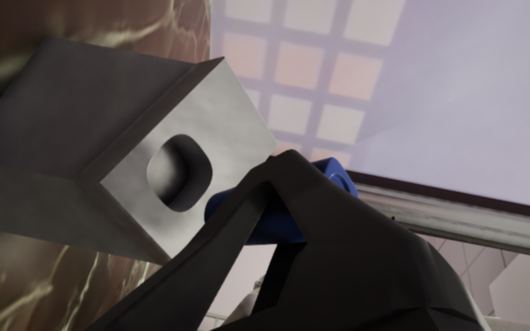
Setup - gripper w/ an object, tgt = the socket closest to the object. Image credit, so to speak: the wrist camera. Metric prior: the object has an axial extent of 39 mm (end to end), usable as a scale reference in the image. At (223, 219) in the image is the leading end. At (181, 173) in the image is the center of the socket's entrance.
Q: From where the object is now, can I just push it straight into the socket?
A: No. Tilt the object's rear end 14 degrees toward the bottom of the picture and 4 degrees nearer to the camera, pivoting on its leading end. Shift the object 12.6 mm toward the top of the picture and 6.7 mm nearer to the camera. Then push it straight in.

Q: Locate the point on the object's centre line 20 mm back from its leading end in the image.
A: (277, 208)

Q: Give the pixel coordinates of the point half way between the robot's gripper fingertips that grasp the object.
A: (295, 182)

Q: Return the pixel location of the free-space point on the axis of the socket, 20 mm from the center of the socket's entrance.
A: (224, 174)

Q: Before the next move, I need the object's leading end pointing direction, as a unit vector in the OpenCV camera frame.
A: [-0.76, 0.22, 0.61]

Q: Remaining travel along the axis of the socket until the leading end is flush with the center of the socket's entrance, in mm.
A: 14.0 mm

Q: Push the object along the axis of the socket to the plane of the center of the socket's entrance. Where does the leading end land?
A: (195, 215)
